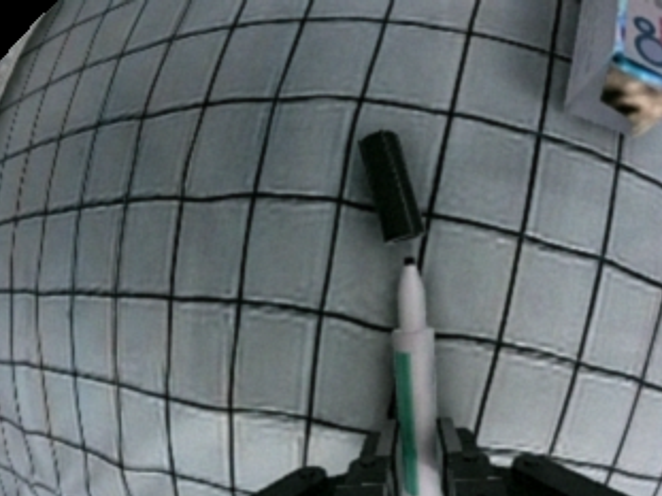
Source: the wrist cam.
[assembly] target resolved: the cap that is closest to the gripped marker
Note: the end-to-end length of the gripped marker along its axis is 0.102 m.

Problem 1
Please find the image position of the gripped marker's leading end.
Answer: (409, 257)
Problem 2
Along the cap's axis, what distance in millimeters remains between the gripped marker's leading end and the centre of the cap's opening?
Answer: 7.0 mm
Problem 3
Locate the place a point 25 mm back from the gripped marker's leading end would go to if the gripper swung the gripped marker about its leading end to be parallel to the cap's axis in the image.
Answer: (426, 321)
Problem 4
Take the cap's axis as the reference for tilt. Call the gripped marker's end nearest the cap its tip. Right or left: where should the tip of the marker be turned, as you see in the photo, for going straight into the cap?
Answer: left
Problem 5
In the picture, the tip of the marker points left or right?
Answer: right
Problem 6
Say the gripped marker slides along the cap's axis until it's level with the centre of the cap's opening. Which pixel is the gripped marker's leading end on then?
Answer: (404, 239)
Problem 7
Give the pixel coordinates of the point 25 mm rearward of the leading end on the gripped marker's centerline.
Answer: (412, 323)
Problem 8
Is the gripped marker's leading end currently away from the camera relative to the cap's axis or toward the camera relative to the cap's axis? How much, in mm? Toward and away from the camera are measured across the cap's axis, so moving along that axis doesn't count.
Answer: Can't tell exactly from this view: somewhere between 17.0 mm toward and 11.0 mm away. A closer look or another angle would help.
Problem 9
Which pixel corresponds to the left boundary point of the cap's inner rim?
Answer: (392, 242)
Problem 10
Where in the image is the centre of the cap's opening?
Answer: (405, 238)
